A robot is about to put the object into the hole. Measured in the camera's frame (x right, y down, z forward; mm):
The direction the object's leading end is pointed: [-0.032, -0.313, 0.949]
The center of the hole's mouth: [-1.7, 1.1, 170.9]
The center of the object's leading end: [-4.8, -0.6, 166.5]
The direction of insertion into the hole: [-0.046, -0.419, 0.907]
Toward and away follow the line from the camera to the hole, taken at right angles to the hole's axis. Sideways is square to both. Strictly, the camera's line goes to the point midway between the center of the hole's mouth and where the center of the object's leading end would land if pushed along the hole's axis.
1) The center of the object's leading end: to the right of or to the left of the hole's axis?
Left
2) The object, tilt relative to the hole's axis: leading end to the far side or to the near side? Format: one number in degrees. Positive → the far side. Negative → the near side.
7
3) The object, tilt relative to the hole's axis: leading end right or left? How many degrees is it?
0°
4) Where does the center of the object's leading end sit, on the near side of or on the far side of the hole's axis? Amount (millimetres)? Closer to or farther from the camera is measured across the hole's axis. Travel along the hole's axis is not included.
Near side, 3.6 mm
